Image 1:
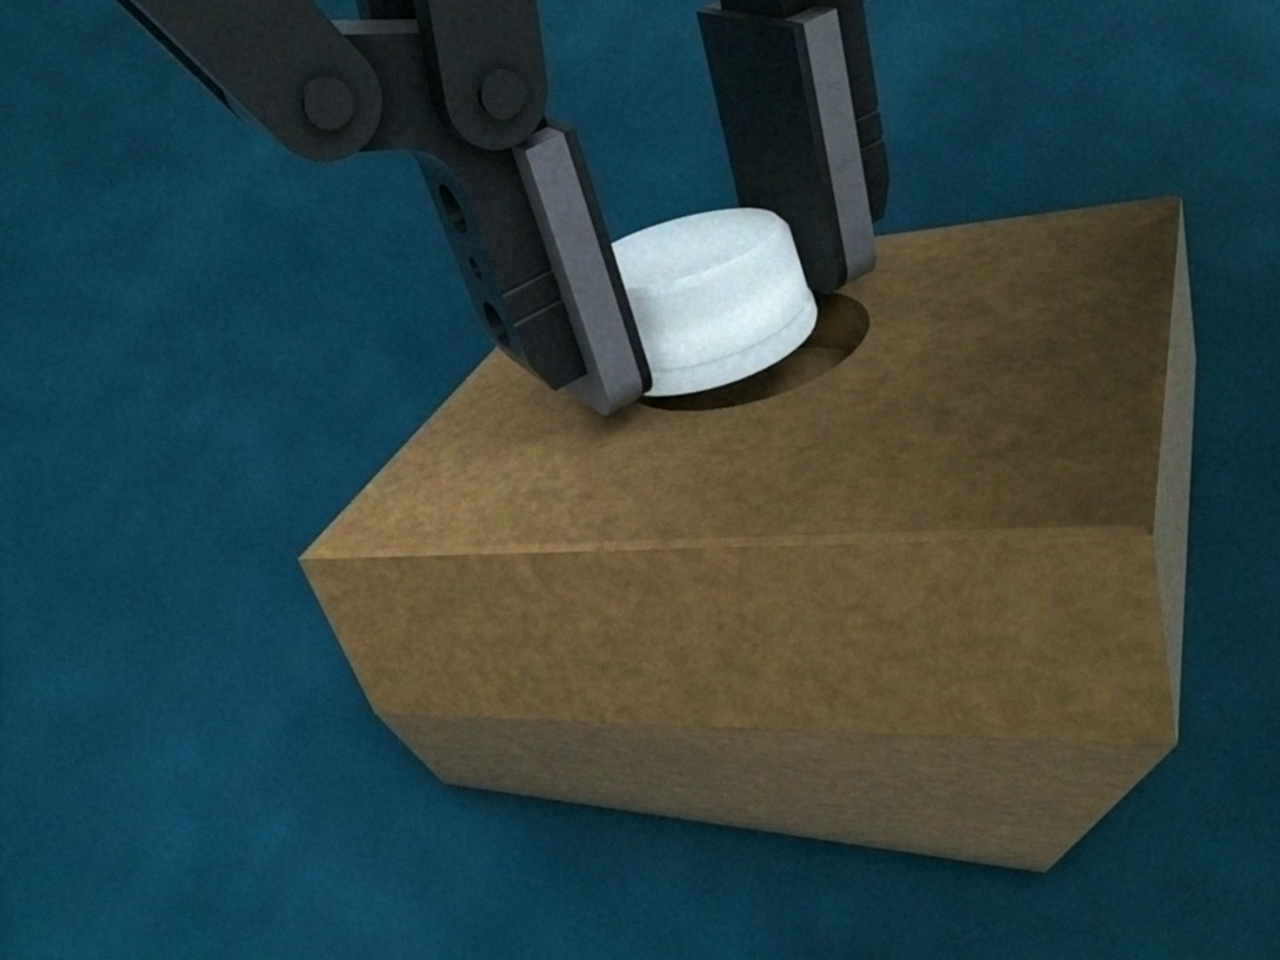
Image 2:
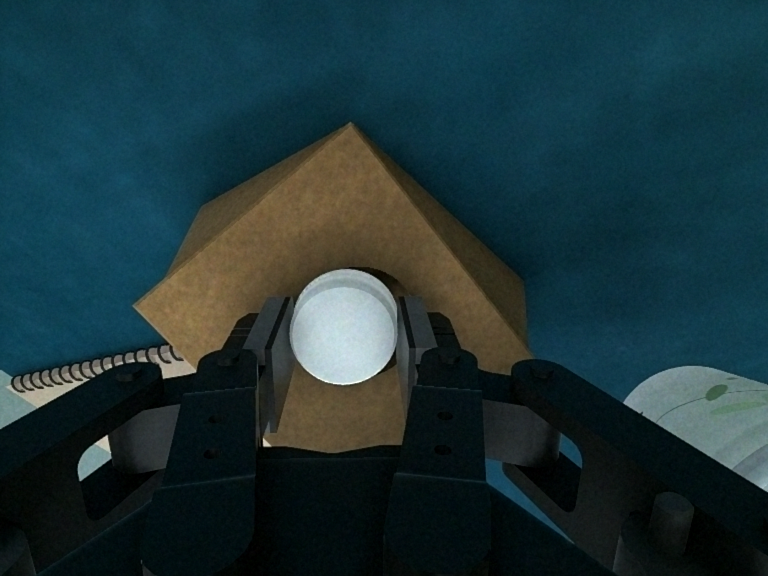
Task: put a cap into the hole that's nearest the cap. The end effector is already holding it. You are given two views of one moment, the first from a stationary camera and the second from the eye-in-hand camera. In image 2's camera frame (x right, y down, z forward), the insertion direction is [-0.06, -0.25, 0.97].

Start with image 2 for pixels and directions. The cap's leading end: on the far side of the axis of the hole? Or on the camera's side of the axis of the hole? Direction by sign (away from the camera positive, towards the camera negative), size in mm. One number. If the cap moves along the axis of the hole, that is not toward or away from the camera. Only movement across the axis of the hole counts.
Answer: -2

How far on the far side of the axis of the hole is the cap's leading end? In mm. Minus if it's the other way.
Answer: -2

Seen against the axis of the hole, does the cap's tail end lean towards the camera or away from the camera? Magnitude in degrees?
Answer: Towards, 1 degree
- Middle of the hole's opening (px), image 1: (743, 346)
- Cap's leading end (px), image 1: (711, 344)
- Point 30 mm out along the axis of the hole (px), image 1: (687, 142)
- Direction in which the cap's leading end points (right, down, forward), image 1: [0.30, 0.83, 0.47]
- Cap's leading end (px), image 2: (346, 318)
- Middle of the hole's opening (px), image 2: (358, 323)
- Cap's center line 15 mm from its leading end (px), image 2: (344, 334)
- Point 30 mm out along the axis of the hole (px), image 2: (360, 361)
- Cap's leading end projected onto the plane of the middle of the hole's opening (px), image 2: (346, 316)
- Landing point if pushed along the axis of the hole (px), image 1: (713, 354)

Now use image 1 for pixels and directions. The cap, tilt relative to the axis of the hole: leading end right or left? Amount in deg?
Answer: Right, 1 degree
